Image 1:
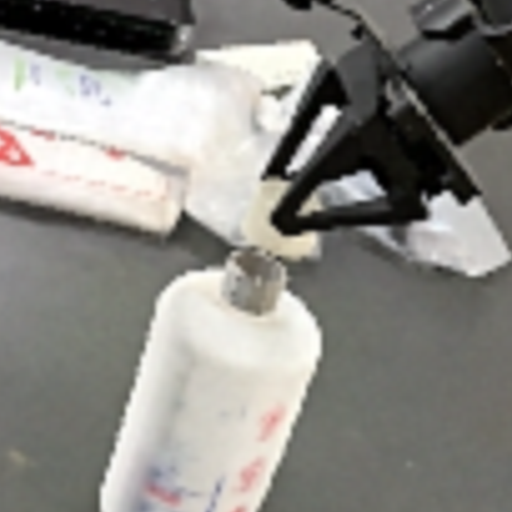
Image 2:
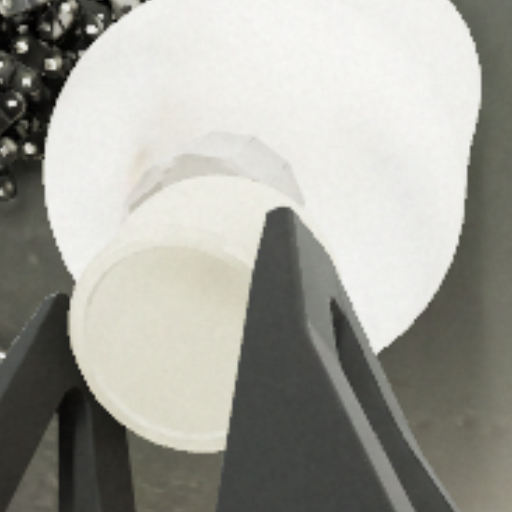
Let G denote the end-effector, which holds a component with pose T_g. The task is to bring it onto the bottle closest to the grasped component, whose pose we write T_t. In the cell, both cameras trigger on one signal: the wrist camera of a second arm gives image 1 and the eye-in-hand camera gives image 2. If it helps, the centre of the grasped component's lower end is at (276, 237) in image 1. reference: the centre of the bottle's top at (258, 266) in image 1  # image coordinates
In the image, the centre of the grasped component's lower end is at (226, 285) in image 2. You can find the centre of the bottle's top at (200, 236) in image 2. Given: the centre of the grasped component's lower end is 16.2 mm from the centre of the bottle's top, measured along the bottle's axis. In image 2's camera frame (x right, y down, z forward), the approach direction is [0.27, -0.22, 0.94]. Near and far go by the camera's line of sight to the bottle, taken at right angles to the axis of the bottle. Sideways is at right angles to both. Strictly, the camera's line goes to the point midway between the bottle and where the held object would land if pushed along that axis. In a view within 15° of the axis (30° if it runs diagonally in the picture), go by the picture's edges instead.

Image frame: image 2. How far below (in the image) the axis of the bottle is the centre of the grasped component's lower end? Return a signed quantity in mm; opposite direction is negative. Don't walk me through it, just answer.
3.1
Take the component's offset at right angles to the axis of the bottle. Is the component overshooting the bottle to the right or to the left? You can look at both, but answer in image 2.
right
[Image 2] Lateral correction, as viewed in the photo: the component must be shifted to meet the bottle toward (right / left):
Left
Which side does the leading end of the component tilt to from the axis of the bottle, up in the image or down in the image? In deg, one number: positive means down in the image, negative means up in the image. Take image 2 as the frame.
-1
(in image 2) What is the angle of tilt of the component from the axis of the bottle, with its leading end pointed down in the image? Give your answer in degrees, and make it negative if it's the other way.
-1
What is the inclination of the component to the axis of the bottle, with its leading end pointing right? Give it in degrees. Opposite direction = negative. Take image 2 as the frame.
1
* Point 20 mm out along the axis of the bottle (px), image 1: (268, 235)
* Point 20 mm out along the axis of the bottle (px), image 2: (168, 271)
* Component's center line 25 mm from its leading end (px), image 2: (181, 344)
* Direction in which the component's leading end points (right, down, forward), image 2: [0.30, -0.23, 0.93]
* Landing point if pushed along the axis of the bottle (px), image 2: (247, 256)
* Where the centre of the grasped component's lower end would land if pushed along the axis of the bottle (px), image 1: (268, 262)
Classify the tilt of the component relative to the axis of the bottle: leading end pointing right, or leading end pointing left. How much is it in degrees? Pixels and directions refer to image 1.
Left, 1°
